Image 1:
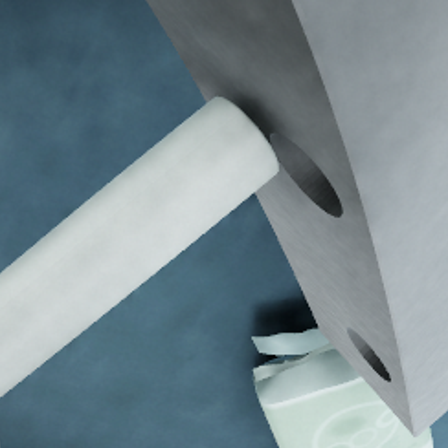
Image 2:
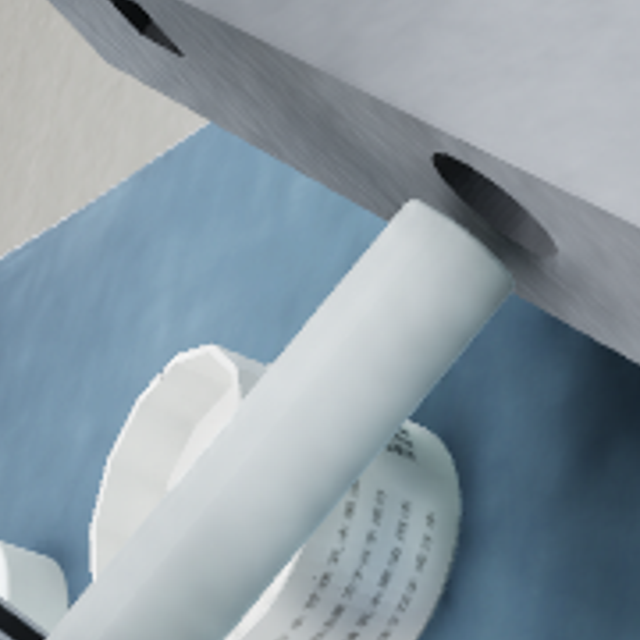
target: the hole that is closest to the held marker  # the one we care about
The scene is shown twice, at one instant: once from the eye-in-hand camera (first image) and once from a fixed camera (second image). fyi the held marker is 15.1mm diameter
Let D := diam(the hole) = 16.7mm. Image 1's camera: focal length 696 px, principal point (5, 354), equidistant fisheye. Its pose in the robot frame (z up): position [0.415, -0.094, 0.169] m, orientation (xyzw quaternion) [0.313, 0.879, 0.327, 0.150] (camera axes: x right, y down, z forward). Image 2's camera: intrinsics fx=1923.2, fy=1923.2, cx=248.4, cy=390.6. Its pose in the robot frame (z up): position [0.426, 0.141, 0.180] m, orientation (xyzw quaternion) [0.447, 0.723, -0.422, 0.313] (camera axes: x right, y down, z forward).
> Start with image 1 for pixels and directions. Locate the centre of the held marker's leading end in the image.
(248, 133)

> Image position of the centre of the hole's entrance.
(305, 175)

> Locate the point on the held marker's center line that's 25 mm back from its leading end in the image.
(125, 233)

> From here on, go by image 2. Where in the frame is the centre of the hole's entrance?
(494, 205)

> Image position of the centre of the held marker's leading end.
(463, 241)

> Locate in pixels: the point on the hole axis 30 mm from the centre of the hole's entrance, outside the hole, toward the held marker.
(312, 427)

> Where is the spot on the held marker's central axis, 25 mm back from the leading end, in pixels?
(318, 417)

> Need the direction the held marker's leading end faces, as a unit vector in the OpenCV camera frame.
[0.64, -0.77, 0.04]

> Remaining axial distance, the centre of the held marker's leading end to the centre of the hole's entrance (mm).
3 mm

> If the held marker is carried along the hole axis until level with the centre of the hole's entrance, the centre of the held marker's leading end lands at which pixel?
(480, 221)

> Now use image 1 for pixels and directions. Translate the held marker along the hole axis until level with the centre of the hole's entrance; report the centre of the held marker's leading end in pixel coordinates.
(261, 122)

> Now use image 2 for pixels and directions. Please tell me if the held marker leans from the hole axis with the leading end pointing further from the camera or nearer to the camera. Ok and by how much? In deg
1° nearer

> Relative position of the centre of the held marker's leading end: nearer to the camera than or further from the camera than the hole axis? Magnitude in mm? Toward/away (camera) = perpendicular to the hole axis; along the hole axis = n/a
11 mm further

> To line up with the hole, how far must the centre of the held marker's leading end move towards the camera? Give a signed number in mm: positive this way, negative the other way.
+11

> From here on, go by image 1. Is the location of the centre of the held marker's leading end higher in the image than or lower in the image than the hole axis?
higher

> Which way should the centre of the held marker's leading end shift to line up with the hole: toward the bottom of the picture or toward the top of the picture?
down
